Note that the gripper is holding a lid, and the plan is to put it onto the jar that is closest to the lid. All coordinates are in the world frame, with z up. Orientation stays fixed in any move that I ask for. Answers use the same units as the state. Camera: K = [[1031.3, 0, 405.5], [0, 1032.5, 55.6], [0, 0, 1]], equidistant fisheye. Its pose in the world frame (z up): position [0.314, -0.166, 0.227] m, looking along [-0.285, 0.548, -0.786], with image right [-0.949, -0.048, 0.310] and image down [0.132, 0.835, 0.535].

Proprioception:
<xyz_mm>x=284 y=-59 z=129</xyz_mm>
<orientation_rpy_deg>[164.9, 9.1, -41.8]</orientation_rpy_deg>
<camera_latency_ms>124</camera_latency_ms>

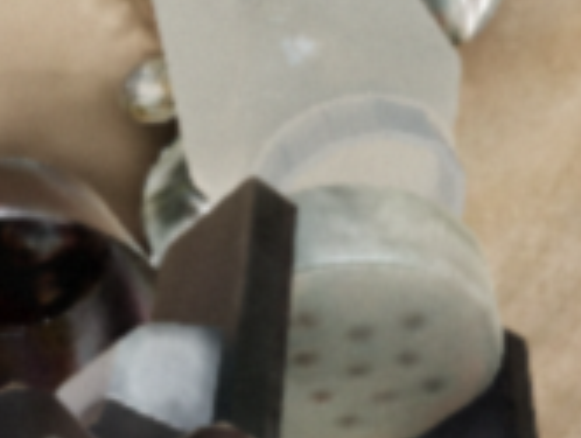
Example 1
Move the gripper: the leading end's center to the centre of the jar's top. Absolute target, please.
x=275 y=-52 z=108
